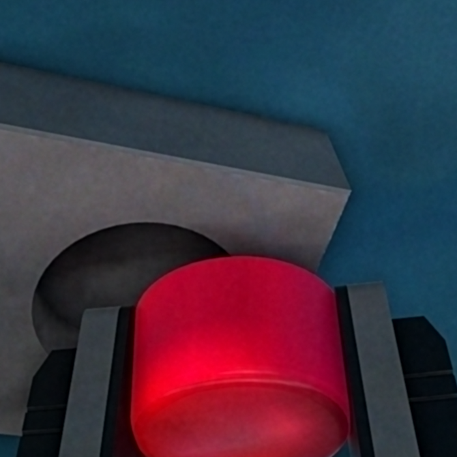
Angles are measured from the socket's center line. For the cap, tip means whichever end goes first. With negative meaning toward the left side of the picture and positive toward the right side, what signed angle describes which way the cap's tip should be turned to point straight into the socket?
-7.9°
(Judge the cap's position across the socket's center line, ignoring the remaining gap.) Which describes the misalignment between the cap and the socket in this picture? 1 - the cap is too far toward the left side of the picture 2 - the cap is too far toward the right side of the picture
2
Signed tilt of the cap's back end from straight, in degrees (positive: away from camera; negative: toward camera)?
+13.2°
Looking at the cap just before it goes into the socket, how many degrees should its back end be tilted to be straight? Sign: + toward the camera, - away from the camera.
+13.2°
